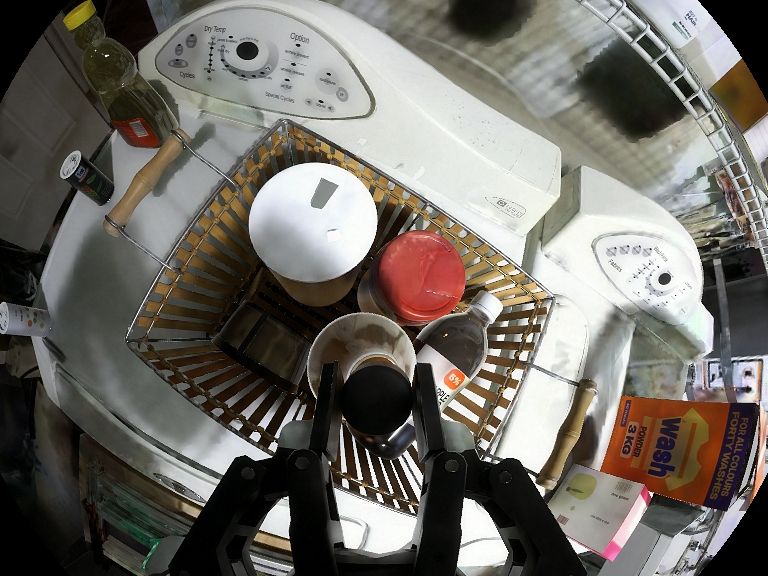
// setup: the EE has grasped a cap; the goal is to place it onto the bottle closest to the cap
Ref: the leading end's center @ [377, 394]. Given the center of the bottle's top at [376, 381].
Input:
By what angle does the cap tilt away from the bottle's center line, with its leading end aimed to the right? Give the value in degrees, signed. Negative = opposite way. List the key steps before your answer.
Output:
Leading end at [377, 394]
10 mm back along its center line: [377, 399]
If it were straight, that would be at [382, 398]
The difference has a component of 5.5 px to the left
At about 2.46 px/mm, that's 5.5 / 2.46 = 2.2 mm
Its rear end leans asin(2.2 / 10) = 13° that way, so its leading end points to the right
Answer: 13
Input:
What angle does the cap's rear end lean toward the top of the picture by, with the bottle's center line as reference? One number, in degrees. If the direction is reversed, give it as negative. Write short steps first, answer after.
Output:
Leading end at [377, 394]
10 mm back along its center line: [377, 399]
If it were straight, that would be at [382, 398]
The difference has a component of 0.7 px toward the bottom of the picture
At about 2.4 px/mm, that's 0.7 / 2.4 = 0.3 mm
Its rear end leans asin(0.3 / 10) = 2° that way, so its leading end points toward the top of the picture
Answer: -2
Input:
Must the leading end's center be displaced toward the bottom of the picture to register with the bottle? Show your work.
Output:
Leading end at [377, 394], bottle at [376, 381]
Gap along the axis ≈ 4.9 mm
Pushed straight on, it lands at [375, 392]
Its miss has a component of 10.1 px toward the bottom of the picture
Scale that way ≈ 2.16 px/mm
Offset = 10.1 / 2.16 = 4.7 mm
Answer: No
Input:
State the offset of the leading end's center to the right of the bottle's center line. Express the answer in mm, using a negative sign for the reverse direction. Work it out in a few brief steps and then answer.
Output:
Leading end at [377, 394], bottle at [376, 381]
Gap along the axis ≈ 4.9 mm
Pushed straight on, it lands at [375, 392]
Its miss has a component of 0.9 px to the left
Scale that way ≈ 2.2 px/mm
Offset = 0.9 / 2.2 = 0.4 mm
Answer: -0.4
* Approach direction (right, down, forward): [-0.21, 0.17, 0.96]
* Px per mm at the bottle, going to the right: 2.2
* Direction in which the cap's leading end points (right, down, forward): [0.01, 0.14, 0.99]
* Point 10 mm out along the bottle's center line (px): [381, 385]
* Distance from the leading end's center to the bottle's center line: 4.7 mm
